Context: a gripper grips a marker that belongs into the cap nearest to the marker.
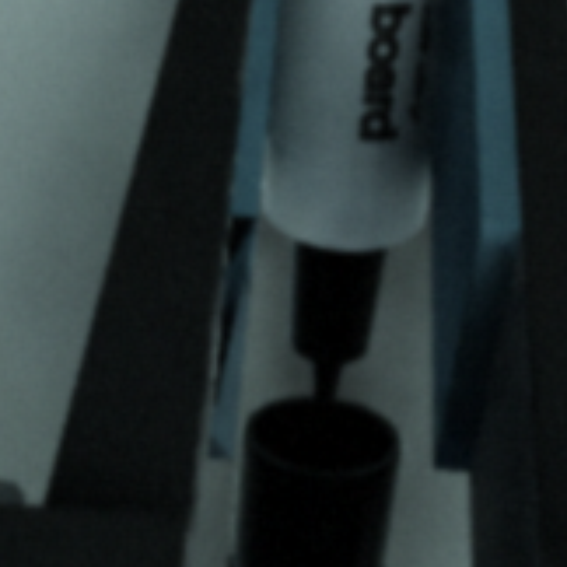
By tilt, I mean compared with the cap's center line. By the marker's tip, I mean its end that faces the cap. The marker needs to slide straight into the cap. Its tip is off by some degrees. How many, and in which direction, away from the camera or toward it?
7.1 degrees, away from the camera.
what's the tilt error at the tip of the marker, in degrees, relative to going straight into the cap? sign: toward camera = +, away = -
-7.1°
